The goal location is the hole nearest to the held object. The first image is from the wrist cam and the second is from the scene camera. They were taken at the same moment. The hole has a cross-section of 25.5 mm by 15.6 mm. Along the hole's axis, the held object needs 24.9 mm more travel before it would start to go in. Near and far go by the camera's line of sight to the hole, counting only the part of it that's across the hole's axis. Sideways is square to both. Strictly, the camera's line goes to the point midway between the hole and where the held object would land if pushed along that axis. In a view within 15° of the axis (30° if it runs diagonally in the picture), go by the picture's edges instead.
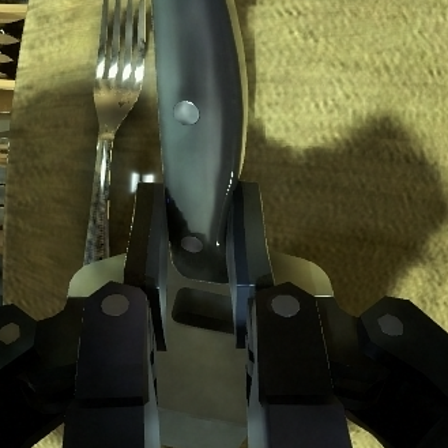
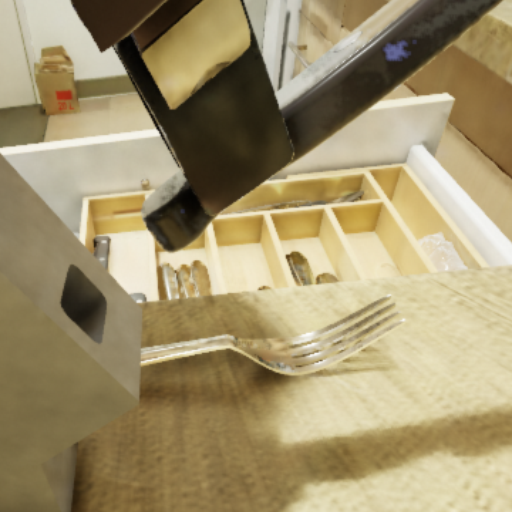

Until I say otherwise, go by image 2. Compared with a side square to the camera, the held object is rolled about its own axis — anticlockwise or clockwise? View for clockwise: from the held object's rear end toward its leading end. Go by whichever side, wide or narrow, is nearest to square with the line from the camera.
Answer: Anticlockwise

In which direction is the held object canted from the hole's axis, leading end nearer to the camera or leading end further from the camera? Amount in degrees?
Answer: Nearer, 9°

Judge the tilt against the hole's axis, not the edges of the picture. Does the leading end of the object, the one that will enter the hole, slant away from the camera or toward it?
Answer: toward
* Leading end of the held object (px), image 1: (209, 272)
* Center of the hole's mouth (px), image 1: (209, 310)
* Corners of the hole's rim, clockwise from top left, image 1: (178, 285), (248, 300), (242, 336), (169, 321)
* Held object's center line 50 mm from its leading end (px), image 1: (206, 124)
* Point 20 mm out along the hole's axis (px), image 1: (216, 276)
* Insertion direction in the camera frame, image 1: [-0.14, 0.64, 0.75]
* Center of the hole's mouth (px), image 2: (85, 302)
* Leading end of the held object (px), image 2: (150, 232)
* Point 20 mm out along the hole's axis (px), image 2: (142, 257)
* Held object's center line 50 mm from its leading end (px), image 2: (339, 87)
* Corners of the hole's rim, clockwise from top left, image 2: (70, 259), (107, 299), (101, 348), (58, 306)
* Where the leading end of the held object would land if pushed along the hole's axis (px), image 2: (79, 290)
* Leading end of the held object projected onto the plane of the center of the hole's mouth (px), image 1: (201, 315)
